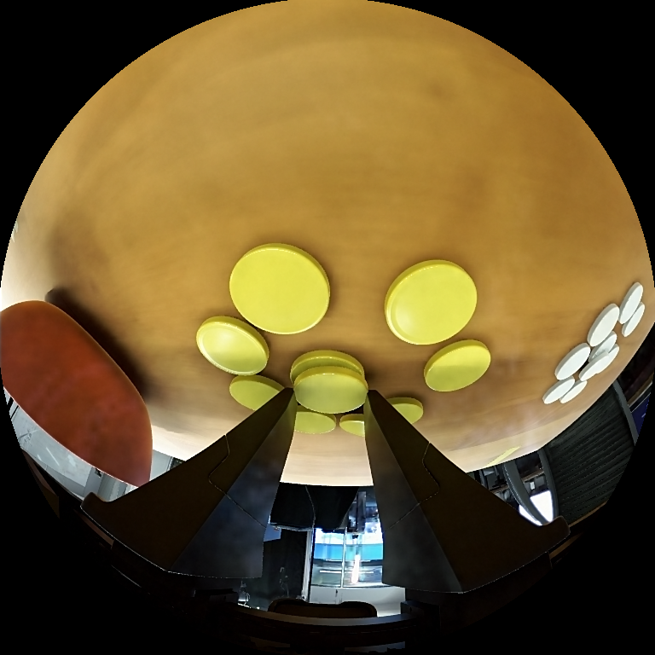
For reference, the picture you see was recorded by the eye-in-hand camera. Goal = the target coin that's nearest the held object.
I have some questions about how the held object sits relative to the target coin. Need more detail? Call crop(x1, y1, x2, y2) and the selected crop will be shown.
crop(230, 290, 380, 440)
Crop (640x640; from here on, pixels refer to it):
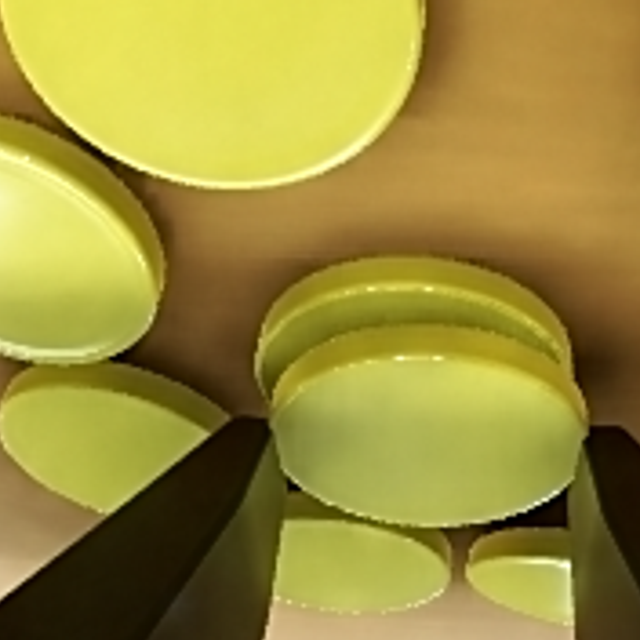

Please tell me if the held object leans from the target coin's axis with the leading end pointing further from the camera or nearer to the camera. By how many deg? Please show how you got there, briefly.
If it were straight, the held object would be seen about 57° from end-on
It's seen about 56° from end-on
Its tail end leans 57 - 56 = 1° nearer to the camera, so its leading end points further from the camera
=> further, 1°

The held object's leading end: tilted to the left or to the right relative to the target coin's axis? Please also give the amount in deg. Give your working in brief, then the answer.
Leading end at (428, 420)
10 mm back along its center line: (424, 516)
If it were straight, that would be at (422, 517)
The difference has a component of 1.8 px to the right
At about 11.89 px/mm, that's 1.8 / 11.89 = 0.2 mm
Its tail end leans asin(0.2 / 10) = 1° that way, so its leading end points to the left
=> left, 1°

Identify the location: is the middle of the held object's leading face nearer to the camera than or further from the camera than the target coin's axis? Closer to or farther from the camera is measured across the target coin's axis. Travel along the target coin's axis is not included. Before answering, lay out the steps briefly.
Leading end at (428, 420), target coin at (411, 391)
Gap along the axis ≈ 1.1 mm
Pushed straight on, it lands at (429, 409)
Its miss has a component of 17.2 px further from the camera
Scale that way ≈ 6.23 px/mm
Offset = 17.2 / 6.23 = 2.8 mm
=> further
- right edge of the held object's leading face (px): (584, 426)
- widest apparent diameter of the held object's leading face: 313 px
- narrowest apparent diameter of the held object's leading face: 176 px
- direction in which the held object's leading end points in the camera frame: [0.05, -0.65, 0.76]
